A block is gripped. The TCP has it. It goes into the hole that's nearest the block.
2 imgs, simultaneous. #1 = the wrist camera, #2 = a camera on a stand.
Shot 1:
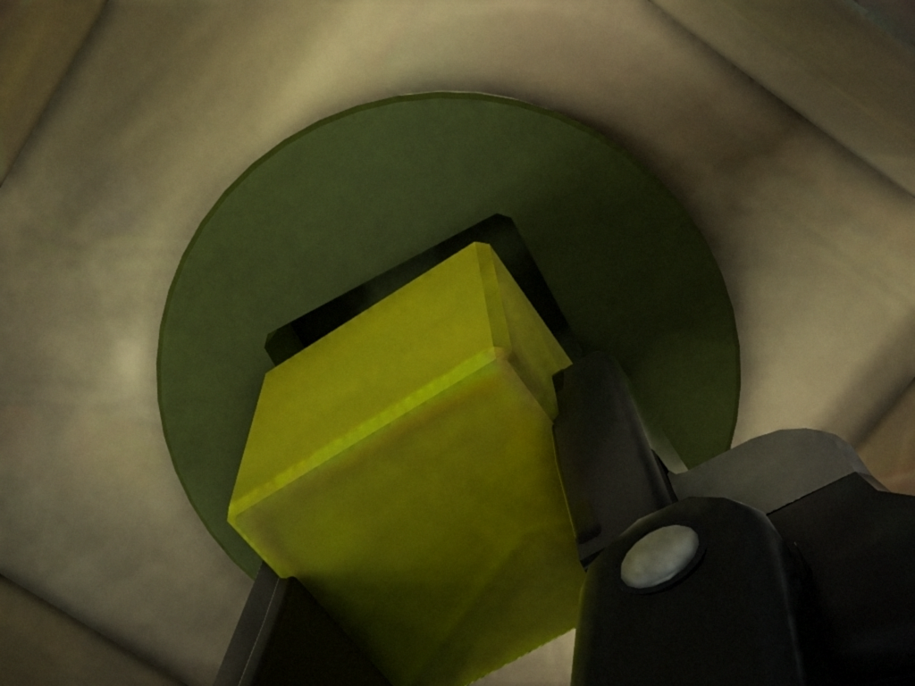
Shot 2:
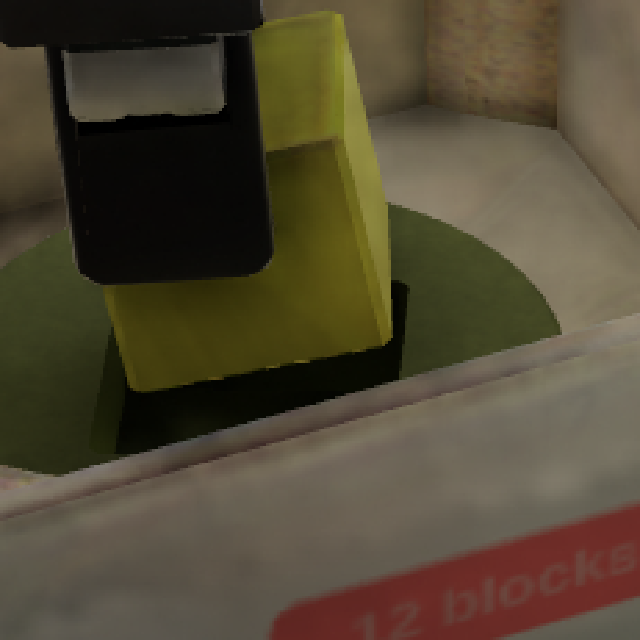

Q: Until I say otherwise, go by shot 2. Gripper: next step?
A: Tilt the block's rear end 11° right and 4° closer to the camera, pivoting on its leading end. Turn it 5° clockwise, as seen from its rear end. Shift the block 1.5 mm left. Then push it straight in.
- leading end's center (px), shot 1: [444, 404]
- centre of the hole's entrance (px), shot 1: [447, 393]
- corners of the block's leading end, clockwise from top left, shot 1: [258, 375], [484, 232], [621, 432], [409, 553]
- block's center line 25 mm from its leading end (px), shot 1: [452, 532]
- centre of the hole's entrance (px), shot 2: [252, 365]
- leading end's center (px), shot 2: [262, 301]
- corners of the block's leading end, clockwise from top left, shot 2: [137, 254], [388, 207], [394, 349], [131, 399]
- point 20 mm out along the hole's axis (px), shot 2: [247, 224]
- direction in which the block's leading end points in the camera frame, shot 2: [0.17, 0.85, 0.50]
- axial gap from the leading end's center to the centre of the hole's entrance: 9.6 mm
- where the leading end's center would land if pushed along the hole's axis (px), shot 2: [265, 368]
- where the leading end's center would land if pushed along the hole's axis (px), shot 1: [445, 381]

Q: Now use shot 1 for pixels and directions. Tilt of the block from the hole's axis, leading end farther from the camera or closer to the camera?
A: closer

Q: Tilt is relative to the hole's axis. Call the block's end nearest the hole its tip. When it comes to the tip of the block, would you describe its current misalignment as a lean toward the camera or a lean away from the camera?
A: Toward
